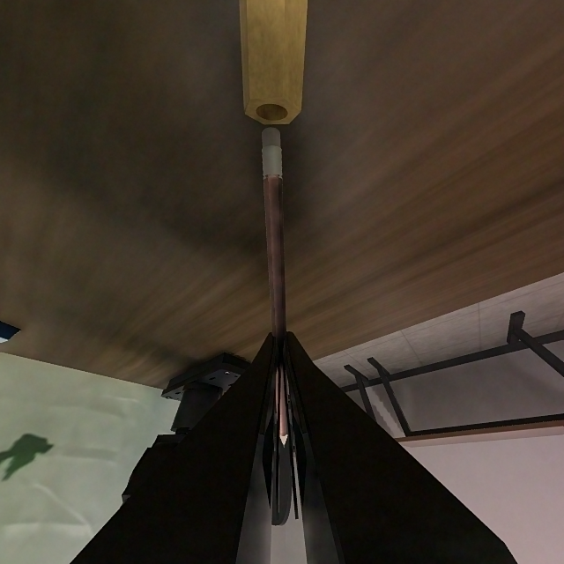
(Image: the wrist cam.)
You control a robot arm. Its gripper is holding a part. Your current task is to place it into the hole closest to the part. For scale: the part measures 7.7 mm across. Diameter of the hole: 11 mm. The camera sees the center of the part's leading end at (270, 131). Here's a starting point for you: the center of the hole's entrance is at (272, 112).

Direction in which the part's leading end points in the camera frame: [-0.03, -0.95, -0.31]

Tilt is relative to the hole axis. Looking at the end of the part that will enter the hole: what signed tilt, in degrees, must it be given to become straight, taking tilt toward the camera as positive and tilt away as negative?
5°

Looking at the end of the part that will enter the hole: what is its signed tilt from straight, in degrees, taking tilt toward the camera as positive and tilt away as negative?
-5°
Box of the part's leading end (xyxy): [261, 125, 280, 135]

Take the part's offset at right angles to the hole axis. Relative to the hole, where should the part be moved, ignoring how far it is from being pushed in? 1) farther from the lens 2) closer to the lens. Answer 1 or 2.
2

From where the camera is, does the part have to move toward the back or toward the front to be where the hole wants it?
front

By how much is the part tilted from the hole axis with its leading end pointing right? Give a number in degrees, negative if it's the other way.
-3

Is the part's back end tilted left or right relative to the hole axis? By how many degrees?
3° right
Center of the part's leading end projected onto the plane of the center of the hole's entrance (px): (270, 117)
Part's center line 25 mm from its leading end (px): (273, 204)
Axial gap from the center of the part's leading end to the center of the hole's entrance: 4.0 mm
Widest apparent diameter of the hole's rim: 32 px
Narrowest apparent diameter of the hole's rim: 17 px
